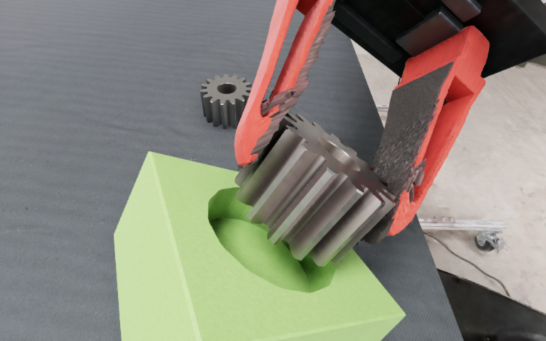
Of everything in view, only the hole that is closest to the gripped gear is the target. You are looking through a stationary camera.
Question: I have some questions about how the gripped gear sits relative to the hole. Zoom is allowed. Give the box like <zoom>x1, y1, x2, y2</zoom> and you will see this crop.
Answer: <zoom>120, 51, 410, 341</zoom>
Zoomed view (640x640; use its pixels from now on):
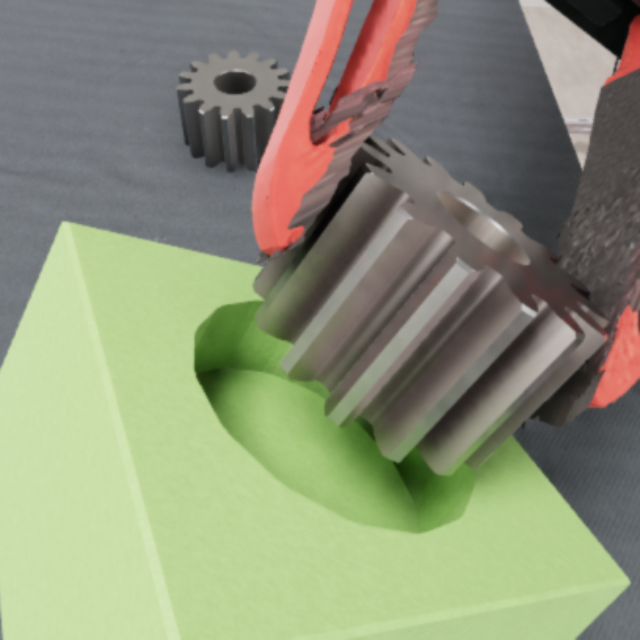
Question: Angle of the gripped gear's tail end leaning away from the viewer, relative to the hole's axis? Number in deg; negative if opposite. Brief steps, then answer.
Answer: If it were straight, the gripped gear would be seen about 64° from end-on
It's seen about 64° from end-on
Its tail end leans 64 - 64 = 0°
Final answer: 0
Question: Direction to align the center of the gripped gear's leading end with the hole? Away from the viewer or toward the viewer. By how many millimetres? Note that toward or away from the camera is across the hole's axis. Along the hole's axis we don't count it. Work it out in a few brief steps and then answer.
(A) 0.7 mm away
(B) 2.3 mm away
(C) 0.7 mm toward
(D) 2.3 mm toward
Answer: Leading end at (373, 357), hole at (339, 399)
Gap along the axis ≈ 7.7 mm
Pushed straight in, it lands at (348, 395)
Its miss has a component of 7.5 px away from the viewer
Scale that way ≈ 3.31 px/mm
Offset = 7.5 / 3.31 = 2.3 mm
Final answer: D
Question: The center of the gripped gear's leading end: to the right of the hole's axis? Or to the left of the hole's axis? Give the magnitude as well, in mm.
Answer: 0.8 mm right
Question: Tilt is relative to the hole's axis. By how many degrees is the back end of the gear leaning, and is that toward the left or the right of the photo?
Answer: 5°, toward the right.
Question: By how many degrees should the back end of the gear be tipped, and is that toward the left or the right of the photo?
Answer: 5°, toward the left.
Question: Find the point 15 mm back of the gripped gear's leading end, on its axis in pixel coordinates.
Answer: (435, 283)
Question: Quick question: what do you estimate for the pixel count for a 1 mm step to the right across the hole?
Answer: 6.7
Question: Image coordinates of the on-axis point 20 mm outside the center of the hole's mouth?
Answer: (409, 294)
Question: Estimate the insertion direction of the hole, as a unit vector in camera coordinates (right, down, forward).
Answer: [-0.49, 0.80, 0.35]
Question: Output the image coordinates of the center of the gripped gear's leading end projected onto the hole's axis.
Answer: (365, 360)
